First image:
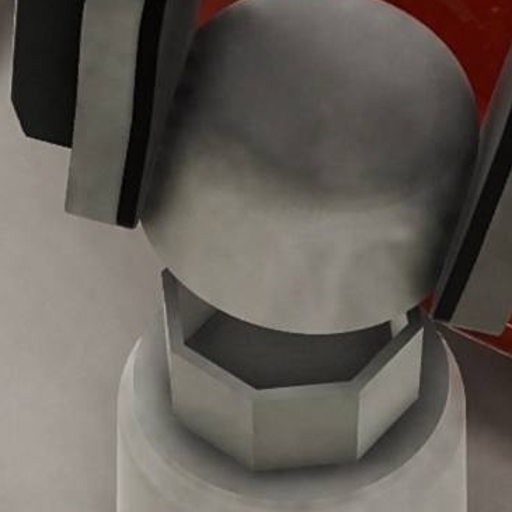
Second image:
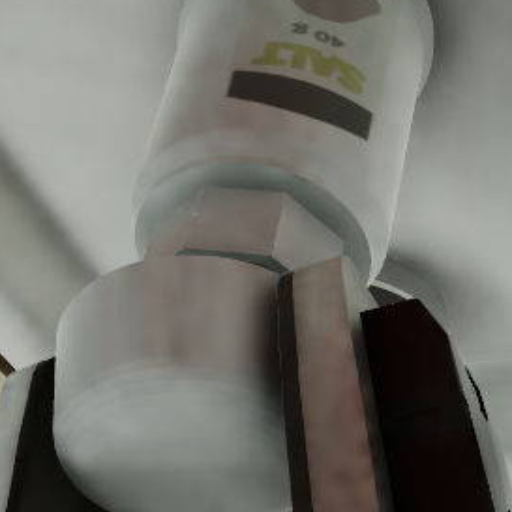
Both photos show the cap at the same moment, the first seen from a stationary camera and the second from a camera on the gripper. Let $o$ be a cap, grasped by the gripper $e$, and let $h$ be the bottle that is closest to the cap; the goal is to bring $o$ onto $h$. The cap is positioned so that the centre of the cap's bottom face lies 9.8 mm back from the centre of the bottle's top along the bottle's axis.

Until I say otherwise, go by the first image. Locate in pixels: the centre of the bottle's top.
(289, 298)

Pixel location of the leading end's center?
(300, 193)

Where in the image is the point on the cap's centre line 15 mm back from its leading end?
(327, 95)

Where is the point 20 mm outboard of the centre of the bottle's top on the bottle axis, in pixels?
(289, 158)

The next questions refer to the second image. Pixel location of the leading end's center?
(195, 356)

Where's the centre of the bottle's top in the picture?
(232, 321)

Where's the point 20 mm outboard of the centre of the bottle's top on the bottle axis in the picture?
(198, 455)

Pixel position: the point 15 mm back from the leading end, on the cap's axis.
(189, 469)

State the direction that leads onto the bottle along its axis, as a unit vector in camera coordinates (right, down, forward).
[0.26, -0.71, 0.65]

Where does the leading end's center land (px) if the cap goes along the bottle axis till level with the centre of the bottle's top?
(212, 294)

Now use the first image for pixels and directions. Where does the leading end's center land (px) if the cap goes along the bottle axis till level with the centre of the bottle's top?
(300, 260)

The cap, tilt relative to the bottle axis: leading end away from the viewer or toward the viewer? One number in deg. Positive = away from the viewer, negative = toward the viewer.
6

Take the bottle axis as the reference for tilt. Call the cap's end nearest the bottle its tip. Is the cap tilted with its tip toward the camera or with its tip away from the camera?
It's tilted 6° with its tip away from the camera.

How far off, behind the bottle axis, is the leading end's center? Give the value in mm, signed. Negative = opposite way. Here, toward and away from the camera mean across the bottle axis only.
5.0

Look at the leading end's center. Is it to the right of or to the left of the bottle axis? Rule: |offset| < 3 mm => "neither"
neither

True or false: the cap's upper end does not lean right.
false

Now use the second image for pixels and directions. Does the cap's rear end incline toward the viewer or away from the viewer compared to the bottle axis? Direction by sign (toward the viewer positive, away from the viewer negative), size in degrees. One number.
3
